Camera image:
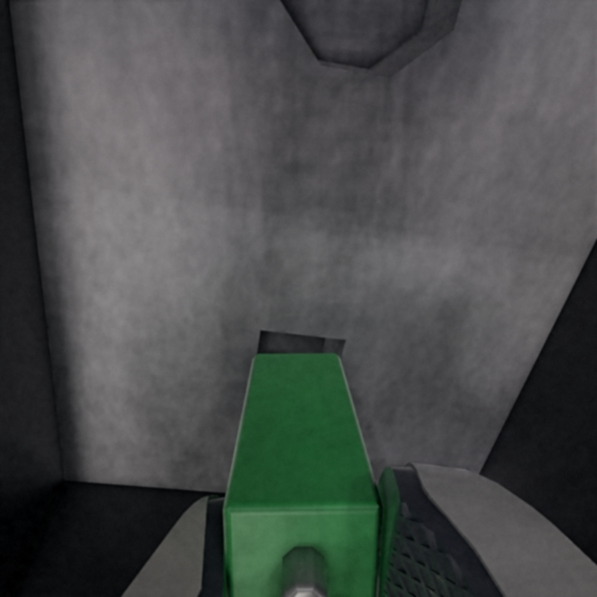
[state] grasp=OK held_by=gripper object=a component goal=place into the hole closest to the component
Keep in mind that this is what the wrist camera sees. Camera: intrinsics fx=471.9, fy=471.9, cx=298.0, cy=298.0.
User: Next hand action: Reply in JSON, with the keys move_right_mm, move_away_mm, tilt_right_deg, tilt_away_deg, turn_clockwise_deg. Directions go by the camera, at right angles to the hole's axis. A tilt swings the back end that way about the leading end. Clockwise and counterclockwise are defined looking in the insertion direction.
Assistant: {"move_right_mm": -0.5, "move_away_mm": 4.4, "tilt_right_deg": 0, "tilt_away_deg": 15, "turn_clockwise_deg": 9}

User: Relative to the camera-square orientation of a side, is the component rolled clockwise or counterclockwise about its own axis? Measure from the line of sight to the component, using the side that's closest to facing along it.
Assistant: clockwise

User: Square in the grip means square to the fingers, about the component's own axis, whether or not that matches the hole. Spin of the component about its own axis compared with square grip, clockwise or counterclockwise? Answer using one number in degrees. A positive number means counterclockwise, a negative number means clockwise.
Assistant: 0

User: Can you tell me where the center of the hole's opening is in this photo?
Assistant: [293, 386]

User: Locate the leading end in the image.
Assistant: [296, 414]

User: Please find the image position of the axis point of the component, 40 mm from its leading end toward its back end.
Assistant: [301, 549]

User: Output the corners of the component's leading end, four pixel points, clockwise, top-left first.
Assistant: [252, 352], [339, 351], [337, 471], [255, 472]

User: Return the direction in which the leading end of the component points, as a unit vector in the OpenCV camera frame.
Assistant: [-0.02, -0.25, 0.97]

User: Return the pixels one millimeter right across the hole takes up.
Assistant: 3.9

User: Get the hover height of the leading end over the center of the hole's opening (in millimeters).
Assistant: 14.9 mm

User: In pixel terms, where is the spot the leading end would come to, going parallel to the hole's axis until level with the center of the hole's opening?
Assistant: [294, 372]

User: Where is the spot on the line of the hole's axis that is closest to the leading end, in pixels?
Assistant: [294, 428]
